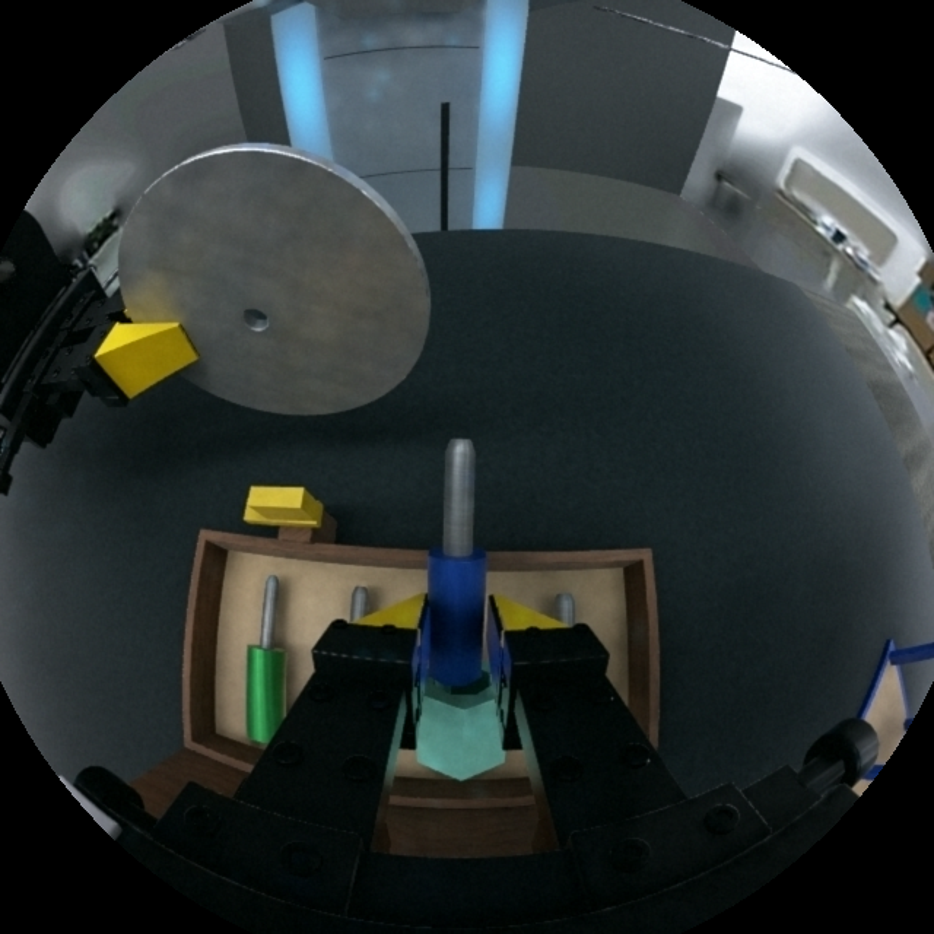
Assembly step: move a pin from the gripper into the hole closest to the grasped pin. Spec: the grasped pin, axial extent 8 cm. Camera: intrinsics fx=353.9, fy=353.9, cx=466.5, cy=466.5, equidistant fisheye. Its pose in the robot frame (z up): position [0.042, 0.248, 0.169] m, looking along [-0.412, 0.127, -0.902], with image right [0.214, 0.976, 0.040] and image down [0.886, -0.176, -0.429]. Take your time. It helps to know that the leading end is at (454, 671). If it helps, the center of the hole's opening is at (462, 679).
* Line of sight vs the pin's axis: 55 deg
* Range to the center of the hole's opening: 13.2 cm
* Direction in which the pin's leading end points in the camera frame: [-0.03, 1.00, 0.04]
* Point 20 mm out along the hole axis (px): (464, 630)
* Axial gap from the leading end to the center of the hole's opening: 3.0 mm
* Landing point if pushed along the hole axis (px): (454, 678)

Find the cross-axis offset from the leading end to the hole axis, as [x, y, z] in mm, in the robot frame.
[0.9, 2.7, 0.6]

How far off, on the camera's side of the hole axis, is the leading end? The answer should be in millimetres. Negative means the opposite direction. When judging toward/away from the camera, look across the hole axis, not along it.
-0.6

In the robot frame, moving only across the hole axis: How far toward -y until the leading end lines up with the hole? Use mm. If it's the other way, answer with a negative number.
-2.7

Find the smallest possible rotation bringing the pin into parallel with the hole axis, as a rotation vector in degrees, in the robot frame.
[-1, -3, 0]

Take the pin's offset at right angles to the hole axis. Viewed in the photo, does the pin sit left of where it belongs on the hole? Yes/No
Yes

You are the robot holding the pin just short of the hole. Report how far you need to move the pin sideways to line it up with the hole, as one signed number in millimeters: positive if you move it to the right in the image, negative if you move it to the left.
+2.8 mm

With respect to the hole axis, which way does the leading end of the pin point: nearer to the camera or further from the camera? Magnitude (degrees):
Further, 3 deg
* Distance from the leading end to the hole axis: 2.9 mm
